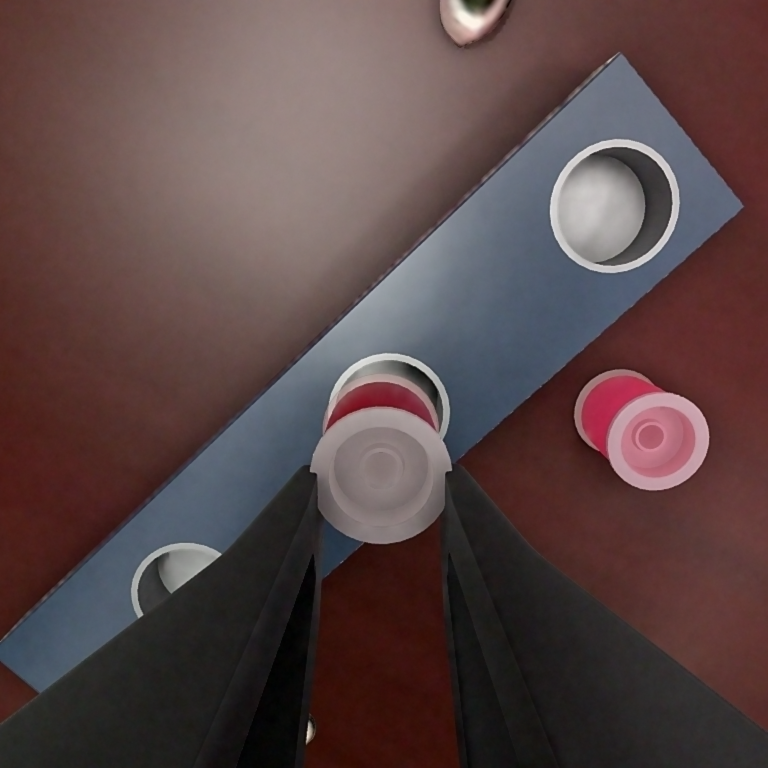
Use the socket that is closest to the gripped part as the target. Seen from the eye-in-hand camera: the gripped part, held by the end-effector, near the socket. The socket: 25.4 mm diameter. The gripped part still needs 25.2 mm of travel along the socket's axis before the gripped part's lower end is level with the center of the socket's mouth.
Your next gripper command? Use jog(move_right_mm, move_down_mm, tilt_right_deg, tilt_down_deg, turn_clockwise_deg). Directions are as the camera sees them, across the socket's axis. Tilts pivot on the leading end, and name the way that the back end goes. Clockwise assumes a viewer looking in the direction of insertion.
jog(2.0, 3.5, 0, 0, 0)
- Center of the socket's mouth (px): (389, 413)
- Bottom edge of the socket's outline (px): (388, 465)
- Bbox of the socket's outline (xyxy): [334, 359, 443, 465]
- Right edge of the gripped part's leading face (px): (438, 428)
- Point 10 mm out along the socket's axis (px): (389, 425)
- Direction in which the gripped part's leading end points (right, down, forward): [-0.01, -0.22, 0.98]
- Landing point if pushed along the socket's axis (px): (380, 398)
